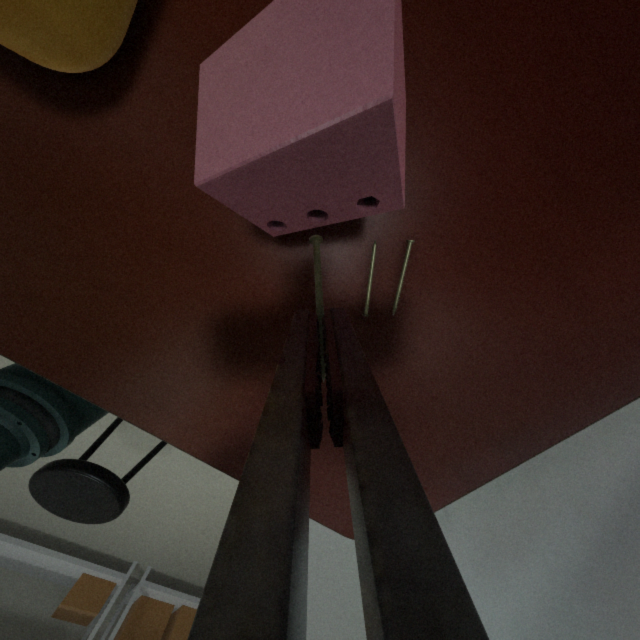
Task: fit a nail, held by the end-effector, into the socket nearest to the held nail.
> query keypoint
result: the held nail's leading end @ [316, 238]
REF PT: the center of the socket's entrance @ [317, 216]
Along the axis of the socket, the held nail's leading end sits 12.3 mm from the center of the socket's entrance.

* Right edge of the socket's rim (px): [328, 216]
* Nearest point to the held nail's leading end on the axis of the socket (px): [316, 242]

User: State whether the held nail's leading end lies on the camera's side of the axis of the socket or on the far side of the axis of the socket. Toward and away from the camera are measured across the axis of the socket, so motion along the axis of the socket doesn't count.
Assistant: Camera's side

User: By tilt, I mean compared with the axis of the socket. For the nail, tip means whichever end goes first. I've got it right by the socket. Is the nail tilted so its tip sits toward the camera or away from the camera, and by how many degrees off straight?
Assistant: Tip away from the camera, 10°
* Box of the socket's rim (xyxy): [306, 209, 328, 222]

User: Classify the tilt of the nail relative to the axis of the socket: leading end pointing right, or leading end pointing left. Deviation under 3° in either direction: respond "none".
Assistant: Left
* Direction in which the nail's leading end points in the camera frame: [-0.05, -0.98, 0.20]
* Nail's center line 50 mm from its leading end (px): [322, 355]
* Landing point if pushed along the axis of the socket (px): [316, 211]
